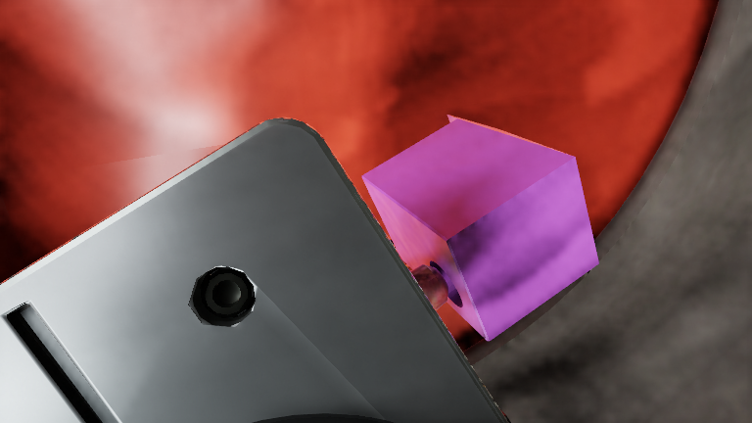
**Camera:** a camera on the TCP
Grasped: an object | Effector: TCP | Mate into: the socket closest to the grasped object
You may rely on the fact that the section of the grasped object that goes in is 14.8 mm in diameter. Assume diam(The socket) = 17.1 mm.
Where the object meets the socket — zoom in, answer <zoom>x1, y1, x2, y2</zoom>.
<zoom>400, 220, 510, 330</zoom>
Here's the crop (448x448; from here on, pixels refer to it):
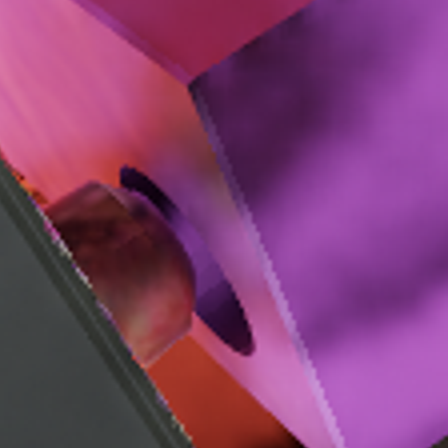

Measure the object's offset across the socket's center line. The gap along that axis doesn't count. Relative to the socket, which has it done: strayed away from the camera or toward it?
toward

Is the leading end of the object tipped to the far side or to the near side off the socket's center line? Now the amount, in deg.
1° to the near side
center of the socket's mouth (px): (185, 260)
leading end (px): (172, 233)
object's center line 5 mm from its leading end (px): (117, 270)
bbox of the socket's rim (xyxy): [119, 165, 254, 357]
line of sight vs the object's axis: 79°
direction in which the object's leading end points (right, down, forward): [0.84, -0.52, 0.16]
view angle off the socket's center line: 77°

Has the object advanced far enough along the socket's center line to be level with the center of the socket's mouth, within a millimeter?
yes
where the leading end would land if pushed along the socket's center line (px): (173, 232)
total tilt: 1°
